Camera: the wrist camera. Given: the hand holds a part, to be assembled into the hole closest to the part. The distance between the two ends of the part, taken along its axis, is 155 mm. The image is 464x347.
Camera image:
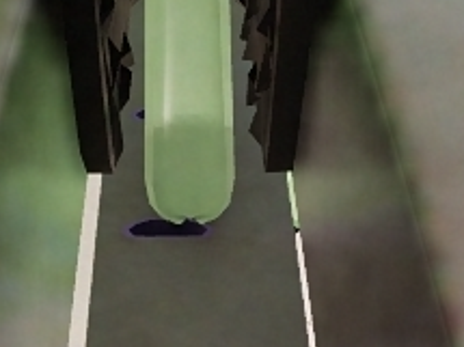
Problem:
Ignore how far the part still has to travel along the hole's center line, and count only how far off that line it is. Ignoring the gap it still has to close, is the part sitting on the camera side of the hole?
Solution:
Yes

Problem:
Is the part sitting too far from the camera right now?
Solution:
No

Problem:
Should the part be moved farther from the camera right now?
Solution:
Yes

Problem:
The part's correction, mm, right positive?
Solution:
-4.3 mm
